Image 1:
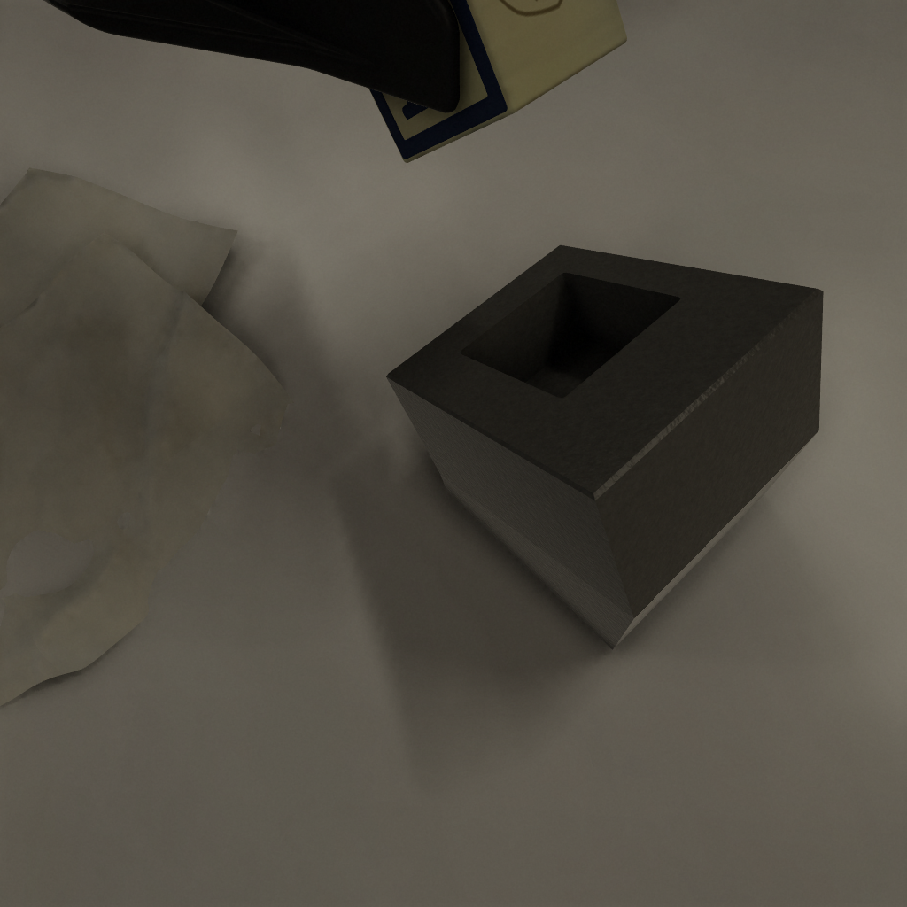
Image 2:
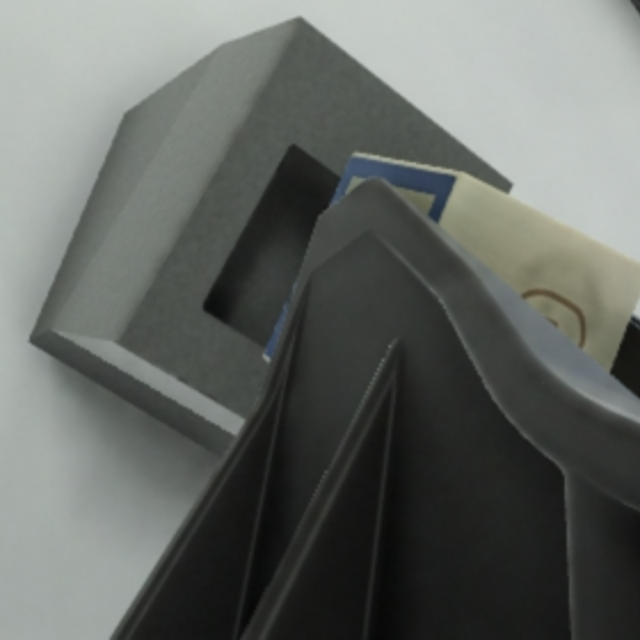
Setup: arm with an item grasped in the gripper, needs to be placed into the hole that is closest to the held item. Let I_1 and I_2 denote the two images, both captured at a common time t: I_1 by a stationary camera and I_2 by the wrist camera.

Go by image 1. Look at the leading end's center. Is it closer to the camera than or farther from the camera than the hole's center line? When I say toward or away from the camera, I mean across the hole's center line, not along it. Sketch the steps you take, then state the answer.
Image 1: leading end at (510, 106), hole at (563, 327)
Image 2: leading end at (396, 292), hole at (319, 270)
Let g be the gap along the axis, d the offset away from image 1's camera, and s the offset to the right in image 1
s ≈ 1.9 mm
In image 1 it looks 37.4 mm out along the axis: 0.85 g + 0.52 d = 37.4
In image 2 it looks 10.4 mm out along the axis: 0.5 g - 0.78 d - 0.37 s = 10.4
Solving: g = 37.9 mm, d = 10.0 mm
Final answer: farther

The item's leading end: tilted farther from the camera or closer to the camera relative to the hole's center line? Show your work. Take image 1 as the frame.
Leading end at (510, 106)
10 mm back along its center line: (485, 41)
If it were straight, that would be at (491, 39)
The difference has a component of 1.7 px farther from the camera
At about 1.0 px/mm, that's 1.7 / 1.0 = 1.7 mm
Its rear end leans asin(1.7 / 10) = 10° that way, so its leading end points closer to the camera
Final answer: closer

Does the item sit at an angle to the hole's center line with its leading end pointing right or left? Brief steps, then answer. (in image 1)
Leading end at (510, 106)
10 mm back along its center line: (485, 41)
If it were straight, that would be at (491, 39)
The difference has a component of 6.2 px left
At about 6.6 px/mm, that's 6.2 / 6.6 = 0.9 mm
Its rear end leans asin(0.9 / 10) = 5° that way, so its leading end points right
Final answer: right

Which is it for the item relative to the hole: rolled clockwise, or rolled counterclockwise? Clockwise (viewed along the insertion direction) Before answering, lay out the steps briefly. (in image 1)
Across its leading end, its midline runs from (458, 131) to (575, 74)
Matched to the hole, that would run from (467, 126) to (565, 81)
So it's rolled about 9° counterclockwise
Final answer: counterclockwise

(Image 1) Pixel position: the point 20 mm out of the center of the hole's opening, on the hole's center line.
(534, 232)

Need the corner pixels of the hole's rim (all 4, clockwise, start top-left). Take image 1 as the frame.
(458, 352), (563, 271), (682, 297), (562, 399)

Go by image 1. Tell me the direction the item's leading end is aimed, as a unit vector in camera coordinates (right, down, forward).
[0.44, 0.77, 0.46]

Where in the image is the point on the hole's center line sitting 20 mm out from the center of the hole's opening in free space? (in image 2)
(384, 273)

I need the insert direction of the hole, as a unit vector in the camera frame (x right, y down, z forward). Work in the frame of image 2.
[-0.54, 0.12, 0.84]

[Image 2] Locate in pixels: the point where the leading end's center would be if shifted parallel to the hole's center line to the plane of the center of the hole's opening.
(267, 284)

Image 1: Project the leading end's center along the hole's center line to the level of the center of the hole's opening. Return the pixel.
(565, 300)

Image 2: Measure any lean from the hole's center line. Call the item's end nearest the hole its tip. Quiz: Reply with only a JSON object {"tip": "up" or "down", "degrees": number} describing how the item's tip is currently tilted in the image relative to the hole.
{"tip": "up", "degrees": 9}

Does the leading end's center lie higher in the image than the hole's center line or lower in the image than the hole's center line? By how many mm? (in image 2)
lower, 2.6 mm

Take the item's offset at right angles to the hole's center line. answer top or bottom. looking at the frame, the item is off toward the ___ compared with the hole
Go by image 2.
bottom
